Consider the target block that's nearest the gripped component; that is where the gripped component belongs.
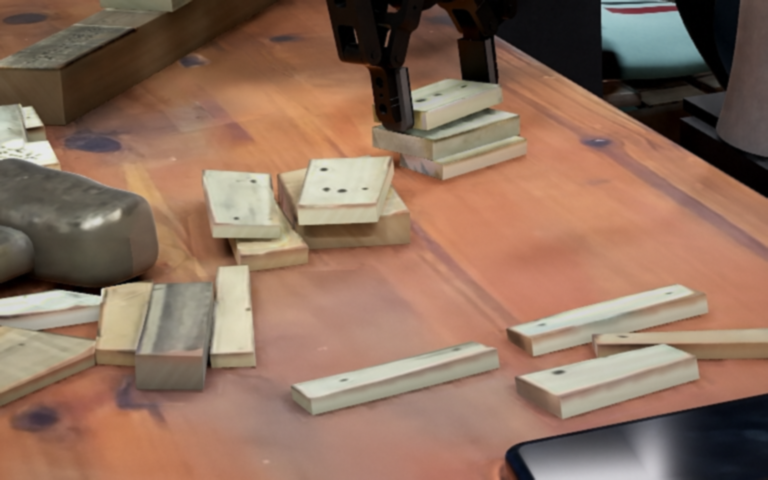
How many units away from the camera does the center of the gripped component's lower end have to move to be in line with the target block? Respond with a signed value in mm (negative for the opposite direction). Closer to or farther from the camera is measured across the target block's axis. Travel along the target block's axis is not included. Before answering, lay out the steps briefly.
Lower end at [438, 112], target block at [446, 120]
Gap along the axis ≈ 2.5 mm
Pushed straight on, it lands at [438, 116]
Its miss has a component of 4.7 px away from the camera
Scale that way ≈ 0.49 px/mm
Offset = 4.7 / 0.49 = 9.6 mm
Final answer: -9.6
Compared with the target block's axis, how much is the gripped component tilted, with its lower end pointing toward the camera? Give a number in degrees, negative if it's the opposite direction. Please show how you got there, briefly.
If it were straight, the gripped component would be seen about 73° from end-on
It's seen about 76° from end-on
Its back end leans 76 - 73 = 3° away from the camera, so its lower end points toward the camera
Final answer: 3
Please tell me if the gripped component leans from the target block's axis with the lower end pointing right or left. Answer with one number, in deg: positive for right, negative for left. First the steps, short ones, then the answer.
Lower end at [438, 112]
10 mm back along its center line: [436, 96]
If it were straight, that would be at [437, 96]
The difference has a component of 1.1 px left
At about 1.67 px/mm, that's 1.1 / 1.67 = 0.7 mm
Its back end leans asin(0.7 / 10) = 4° that way, so its lower end points right
Final answer: 4
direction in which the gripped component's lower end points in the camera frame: [0.13, 0.94, 0.31]
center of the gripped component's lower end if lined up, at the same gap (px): [445, 116]
